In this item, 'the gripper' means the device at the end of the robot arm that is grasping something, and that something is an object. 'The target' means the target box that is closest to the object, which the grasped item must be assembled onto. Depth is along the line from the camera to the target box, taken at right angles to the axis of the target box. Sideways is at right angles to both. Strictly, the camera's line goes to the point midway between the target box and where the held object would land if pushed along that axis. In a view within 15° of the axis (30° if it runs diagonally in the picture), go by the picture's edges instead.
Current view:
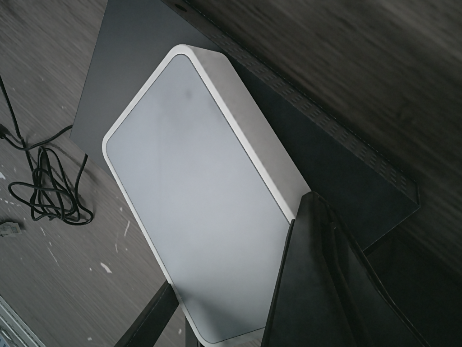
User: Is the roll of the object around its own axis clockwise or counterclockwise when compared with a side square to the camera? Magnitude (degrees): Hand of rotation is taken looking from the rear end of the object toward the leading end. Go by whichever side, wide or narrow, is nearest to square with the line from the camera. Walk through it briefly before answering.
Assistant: Across its leading end, its midline runs from [172, 98] to [291, 304]
Square to the camera, that would run from [185, 86] to [272, 308]
So it's rolled about 11° counterclockwise
Final answer: Counterclockwise, 11°
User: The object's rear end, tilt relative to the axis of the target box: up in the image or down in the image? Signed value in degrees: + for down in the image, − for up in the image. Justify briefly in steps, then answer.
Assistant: Leading end at [228, 195]
20 mm back along its center line: [198, 207]
If it were straight, that would be at [204, 216]
The difference has a component of 10.8 px up in the image
At about 2.64 px/mm, that's 10.8 / 2.64 = 4.1 mm
Its rear end leans asin(4.1 / 20) = 12° that way, so its leading end points down in the image
Final answer: -12
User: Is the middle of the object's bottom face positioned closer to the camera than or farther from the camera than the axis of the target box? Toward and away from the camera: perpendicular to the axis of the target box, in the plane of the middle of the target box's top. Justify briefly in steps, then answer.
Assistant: Leading end at [228, 195], target box at [200, 163]
Gap along the axis ≈ 12.2 mm
Pushed straight on, it lands at [239, 184]
Its miss has a component of 20.2 px closer to the camera
Scale that way ≈ 1.71 px/mm
Offset = 20.2 / 1.71 = 11.8 mm
Final answer: Closer
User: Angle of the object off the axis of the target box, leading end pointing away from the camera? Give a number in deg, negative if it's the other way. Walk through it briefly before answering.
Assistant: Leading end at [228, 195]
20 mm back along its center line: [198, 207]
If it were straight, that would be at [204, 216]
The difference has a component of 0.2 px farther from the camera
At about 1.97 px/mm, that's 0.2 / 1.97 = 0.1 mm
Its rear end leans asin(0.1 / 20) = 0° that way
Final answer: 0
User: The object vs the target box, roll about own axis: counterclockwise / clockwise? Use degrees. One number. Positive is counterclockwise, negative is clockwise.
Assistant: -14
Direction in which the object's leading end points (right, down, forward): [0.56, -0.17, 0.81]
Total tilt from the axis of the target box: 12°
